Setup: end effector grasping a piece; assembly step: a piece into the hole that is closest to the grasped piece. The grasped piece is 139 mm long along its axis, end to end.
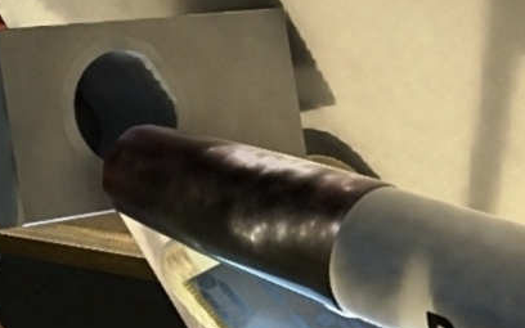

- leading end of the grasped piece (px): (136, 169)
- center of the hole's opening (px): (127, 108)
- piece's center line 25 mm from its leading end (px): (240, 205)
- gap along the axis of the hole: 7 mm
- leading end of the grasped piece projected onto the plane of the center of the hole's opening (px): (117, 173)
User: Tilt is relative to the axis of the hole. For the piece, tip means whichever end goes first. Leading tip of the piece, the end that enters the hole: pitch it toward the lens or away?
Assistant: Away
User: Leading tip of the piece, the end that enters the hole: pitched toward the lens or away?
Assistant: Toward the lens
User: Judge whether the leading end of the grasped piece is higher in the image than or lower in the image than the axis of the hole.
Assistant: lower
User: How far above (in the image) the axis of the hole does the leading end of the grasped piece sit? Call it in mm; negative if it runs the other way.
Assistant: -10
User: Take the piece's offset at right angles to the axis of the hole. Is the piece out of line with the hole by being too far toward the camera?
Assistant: Yes
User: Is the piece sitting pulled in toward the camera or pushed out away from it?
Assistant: Pulled in toward the camera, 5 mm.
